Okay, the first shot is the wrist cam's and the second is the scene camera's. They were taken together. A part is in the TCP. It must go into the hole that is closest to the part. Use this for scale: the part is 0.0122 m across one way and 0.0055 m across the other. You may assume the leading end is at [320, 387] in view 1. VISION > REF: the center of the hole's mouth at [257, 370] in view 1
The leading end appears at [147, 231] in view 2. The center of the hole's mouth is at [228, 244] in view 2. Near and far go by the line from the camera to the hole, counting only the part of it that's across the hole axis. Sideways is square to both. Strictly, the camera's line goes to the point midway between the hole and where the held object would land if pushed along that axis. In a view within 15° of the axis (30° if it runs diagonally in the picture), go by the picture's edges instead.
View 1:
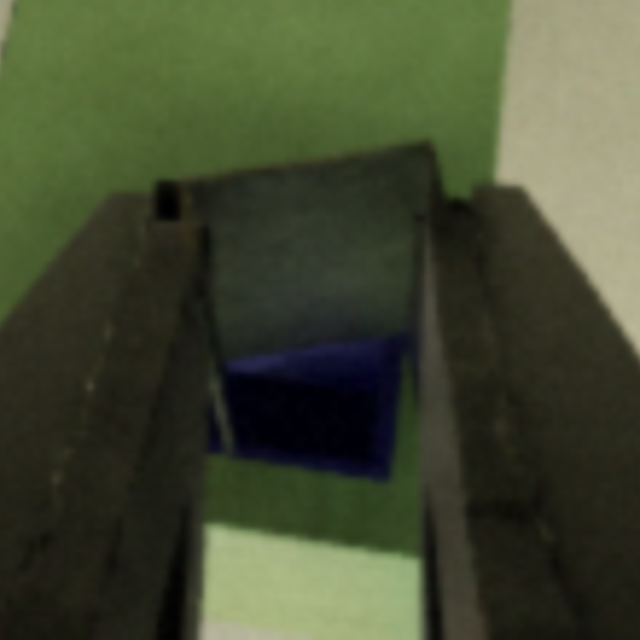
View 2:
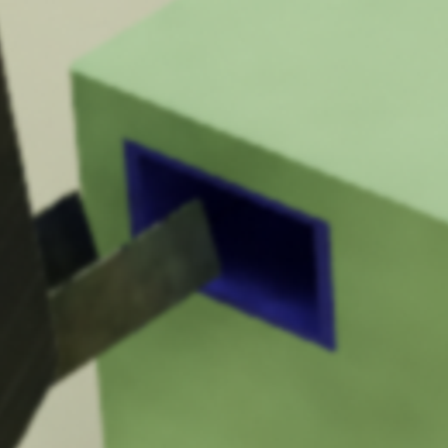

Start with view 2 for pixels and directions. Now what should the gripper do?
Twist the part 17 degrees clockwise, as seen from its back end. Shift the part 0.37 cm down in the image and 0.23 cm closer to the camera. Then guide it straight in.
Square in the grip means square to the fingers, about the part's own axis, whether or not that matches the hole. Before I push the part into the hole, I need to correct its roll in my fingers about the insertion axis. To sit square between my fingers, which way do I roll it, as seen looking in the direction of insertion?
Clockwise
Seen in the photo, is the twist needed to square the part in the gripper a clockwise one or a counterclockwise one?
It's a clockwise twist.
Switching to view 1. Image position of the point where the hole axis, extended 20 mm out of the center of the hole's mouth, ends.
[246, 278]
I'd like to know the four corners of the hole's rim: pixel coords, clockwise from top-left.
[150, 280], [387, 317], [369, 465], [122, 425]
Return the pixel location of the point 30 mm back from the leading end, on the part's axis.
[315, 241]
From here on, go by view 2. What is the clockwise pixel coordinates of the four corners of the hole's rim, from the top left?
[138, 152], [314, 226], [320, 337], [147, 261]
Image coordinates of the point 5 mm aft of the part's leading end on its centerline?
[96, 264]
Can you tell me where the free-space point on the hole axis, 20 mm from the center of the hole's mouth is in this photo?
[21, 381]
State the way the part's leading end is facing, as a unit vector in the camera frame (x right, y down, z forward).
[0.70, -0.41, 0.58]
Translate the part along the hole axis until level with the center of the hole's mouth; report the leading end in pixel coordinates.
[180, 210]
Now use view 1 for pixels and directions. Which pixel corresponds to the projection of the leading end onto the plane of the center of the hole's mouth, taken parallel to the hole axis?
[320, 400]
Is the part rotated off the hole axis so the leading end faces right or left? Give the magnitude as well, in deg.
0 degrees
